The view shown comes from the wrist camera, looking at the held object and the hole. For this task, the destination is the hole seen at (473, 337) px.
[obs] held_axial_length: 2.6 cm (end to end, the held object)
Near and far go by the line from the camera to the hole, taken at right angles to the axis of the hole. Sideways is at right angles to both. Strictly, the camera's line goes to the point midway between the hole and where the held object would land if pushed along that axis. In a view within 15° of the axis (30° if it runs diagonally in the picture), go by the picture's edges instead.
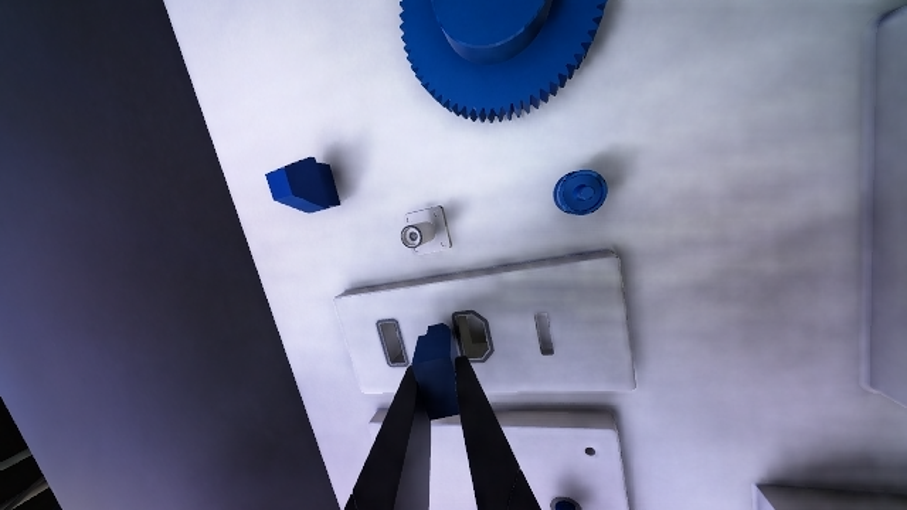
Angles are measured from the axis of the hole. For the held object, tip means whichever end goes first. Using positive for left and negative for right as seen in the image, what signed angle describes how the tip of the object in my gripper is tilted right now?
15°
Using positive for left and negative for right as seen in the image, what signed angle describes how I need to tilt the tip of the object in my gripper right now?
-15°
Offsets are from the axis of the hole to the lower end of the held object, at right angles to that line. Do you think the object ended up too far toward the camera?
No
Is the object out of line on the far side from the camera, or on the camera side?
On the far side from the camera, 6.8 mm.
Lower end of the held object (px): [443, 342]
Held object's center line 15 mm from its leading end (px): [441, 366]
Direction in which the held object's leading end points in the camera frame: [0.00, -0.24, 0.97]
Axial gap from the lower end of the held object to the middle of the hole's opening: 2.9 mm
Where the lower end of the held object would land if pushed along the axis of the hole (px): [445, 338]
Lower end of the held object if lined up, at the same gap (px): [472, 340]
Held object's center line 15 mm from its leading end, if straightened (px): [430, 364]
